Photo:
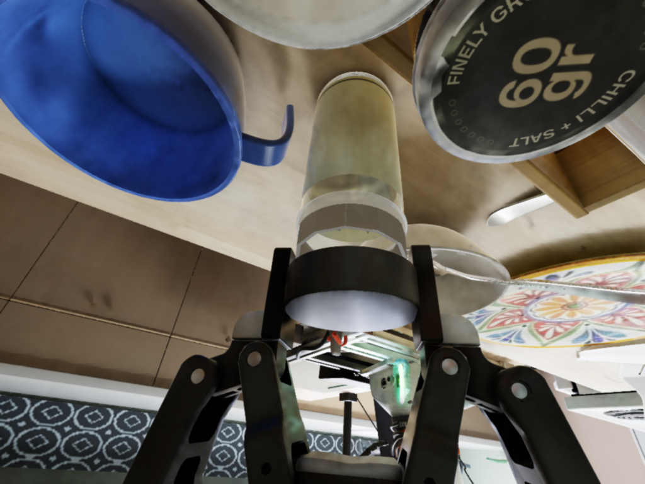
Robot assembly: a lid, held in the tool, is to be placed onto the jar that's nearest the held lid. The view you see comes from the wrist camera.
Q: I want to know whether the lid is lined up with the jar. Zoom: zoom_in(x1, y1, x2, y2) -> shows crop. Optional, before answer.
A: zoom_in(280, 130, 470, 320)
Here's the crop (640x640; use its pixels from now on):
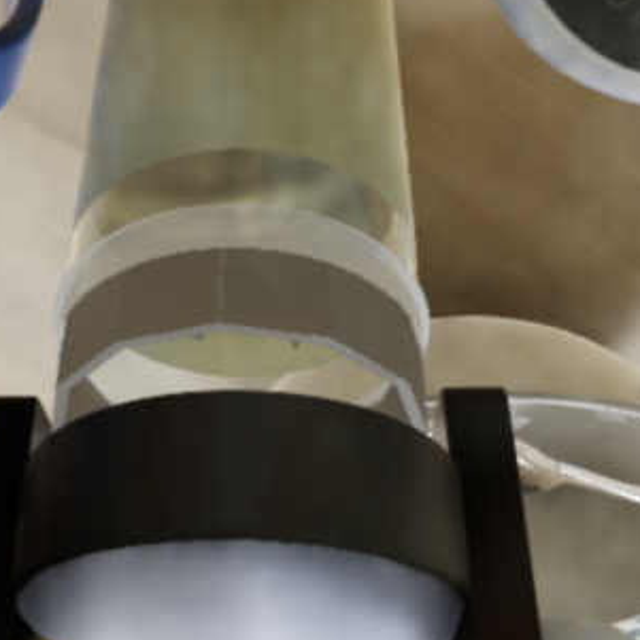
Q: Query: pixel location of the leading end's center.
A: [238, 495]
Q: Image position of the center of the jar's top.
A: [234, 437]
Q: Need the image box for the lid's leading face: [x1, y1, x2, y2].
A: [23, 388, 461, 570]
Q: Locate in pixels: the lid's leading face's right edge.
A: [460, 501]
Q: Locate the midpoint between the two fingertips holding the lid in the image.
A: [241, 408]
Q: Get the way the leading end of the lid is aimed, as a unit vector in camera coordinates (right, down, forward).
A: [0.06, -0.86, 0.50]
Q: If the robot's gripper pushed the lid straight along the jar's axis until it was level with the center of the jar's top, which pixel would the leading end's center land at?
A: [240, 445]
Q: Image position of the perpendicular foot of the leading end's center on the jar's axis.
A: [232, 488]
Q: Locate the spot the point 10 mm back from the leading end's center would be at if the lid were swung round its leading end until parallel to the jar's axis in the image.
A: [236, 573]
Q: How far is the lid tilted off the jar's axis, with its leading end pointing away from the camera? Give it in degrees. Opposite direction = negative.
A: -4
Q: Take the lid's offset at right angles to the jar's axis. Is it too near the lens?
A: No
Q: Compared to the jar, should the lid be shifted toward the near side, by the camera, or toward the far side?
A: Toward the near side, 1.8 mm.
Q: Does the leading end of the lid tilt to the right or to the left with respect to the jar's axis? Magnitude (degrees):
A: 1° left
